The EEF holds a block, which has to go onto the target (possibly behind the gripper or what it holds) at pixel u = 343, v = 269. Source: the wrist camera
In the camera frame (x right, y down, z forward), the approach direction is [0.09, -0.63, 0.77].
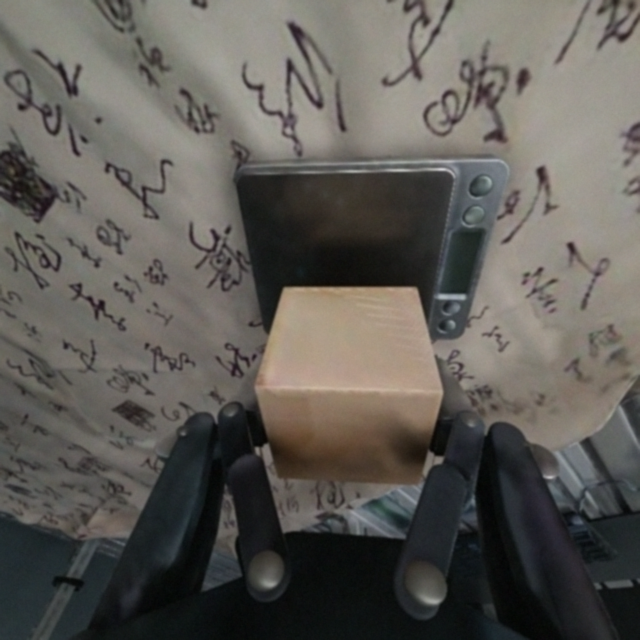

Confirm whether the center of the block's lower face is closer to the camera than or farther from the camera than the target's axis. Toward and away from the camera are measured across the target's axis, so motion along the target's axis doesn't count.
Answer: Farther
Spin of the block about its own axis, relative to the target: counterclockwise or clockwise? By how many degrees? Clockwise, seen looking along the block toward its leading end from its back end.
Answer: 0.3 degrees counterclockwise
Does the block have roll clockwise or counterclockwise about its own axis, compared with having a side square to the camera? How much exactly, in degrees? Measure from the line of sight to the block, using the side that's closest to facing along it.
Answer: 1.0 degrees counterclockwise
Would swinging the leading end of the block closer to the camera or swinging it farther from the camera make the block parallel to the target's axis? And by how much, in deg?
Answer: 0.6 degrees closer
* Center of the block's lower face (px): (349, 336)
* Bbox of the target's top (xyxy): [232, 167, 459, 341]
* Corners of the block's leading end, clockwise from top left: (283, 286), (417, 286), (404, 377), (295, 375)
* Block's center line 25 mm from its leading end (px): (348, 373)
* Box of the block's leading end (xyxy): [283, 286, 417, 377]
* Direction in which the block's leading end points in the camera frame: [0.08, -0.62, 0.78]
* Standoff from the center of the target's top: 31.7 mm
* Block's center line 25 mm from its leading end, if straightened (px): (347, 373)
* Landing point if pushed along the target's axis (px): (350, 299)
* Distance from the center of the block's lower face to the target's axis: 20.0 mm
